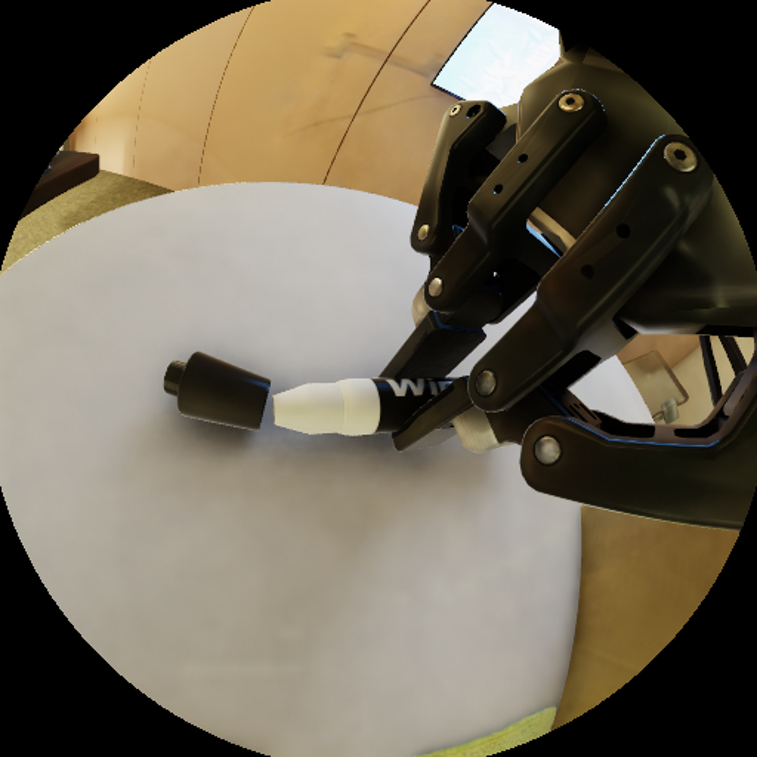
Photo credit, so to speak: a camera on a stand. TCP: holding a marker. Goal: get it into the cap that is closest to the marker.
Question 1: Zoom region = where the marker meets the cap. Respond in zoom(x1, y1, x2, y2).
zoom(230, 300, 440, 510)
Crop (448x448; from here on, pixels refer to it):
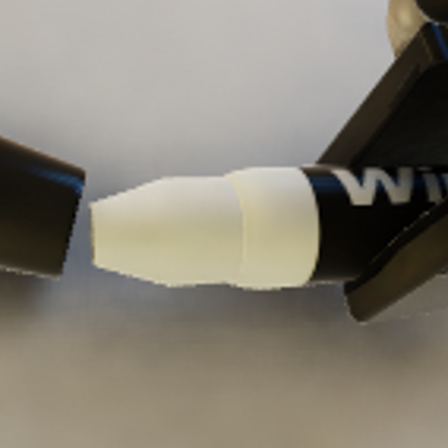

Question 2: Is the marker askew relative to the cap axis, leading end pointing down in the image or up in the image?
Down
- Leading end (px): (91, 234)
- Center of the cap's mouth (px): (70, 223)
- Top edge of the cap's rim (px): (84, 171)
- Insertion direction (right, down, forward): [-0.90, -0.27, -0.35]
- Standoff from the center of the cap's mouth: 3.1 mm
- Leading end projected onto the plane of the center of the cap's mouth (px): (69, 228)
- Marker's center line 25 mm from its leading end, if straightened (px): (268, 278)
